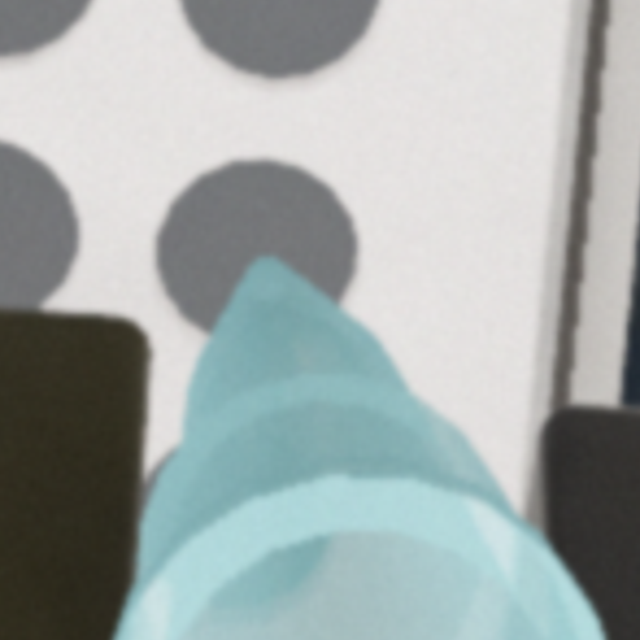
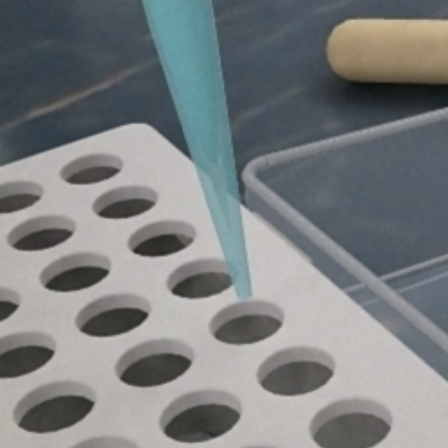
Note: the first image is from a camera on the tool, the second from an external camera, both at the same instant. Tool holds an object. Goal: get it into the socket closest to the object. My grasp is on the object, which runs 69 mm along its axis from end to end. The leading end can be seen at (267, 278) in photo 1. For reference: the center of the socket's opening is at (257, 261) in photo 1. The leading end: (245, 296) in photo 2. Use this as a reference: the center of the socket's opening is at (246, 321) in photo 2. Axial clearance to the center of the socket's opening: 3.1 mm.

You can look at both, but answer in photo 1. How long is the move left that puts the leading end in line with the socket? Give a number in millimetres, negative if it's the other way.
+0.3

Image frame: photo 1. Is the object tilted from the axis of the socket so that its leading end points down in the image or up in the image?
Down

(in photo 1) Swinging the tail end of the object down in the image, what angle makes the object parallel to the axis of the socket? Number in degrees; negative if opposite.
+8
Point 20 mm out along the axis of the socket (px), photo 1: (270, 413)
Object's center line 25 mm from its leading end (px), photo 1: (288, 373)
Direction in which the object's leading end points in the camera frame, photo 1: [-0.03, -0.04, 1.00]
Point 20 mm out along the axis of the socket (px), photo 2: (221, 159)
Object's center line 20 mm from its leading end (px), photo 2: (204, 122)
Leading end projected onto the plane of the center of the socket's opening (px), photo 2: (248, 319)
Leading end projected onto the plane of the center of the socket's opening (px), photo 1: (265, 258)
